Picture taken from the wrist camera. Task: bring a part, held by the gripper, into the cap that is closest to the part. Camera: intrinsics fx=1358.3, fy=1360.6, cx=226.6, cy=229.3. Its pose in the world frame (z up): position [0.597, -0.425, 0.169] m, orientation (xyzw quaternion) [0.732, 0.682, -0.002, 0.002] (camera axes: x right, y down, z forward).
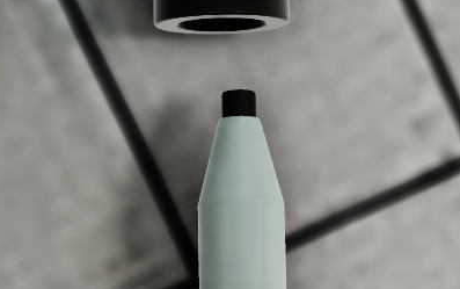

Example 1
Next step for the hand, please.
Tilt the part's back end 6.5° to the far side, pivoting on its leading end. Shift the part 1.8 mm left. Then push it straight in.
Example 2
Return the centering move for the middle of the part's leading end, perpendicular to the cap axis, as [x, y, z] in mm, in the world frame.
[-0.1, -1.8, 0.1]
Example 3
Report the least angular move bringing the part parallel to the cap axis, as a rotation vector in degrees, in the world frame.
[0, 7, 0]
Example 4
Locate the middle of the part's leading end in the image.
[238, 92]
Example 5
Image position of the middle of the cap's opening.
[221, 24]
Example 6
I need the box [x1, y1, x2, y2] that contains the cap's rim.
[178, 18, 265, 31]
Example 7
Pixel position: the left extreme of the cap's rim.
[178, 25]
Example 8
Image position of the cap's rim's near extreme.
[221, 18]
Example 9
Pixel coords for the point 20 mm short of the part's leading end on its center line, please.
[242, 263]
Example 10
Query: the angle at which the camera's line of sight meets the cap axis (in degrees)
81.5°
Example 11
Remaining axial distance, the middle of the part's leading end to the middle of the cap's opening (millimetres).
8.0 mm
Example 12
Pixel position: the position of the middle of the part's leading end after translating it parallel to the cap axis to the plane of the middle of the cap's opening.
[237, 24]
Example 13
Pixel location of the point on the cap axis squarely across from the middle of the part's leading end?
[223, 93]
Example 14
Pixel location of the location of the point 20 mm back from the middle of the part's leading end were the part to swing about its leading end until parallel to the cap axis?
[242, 264]
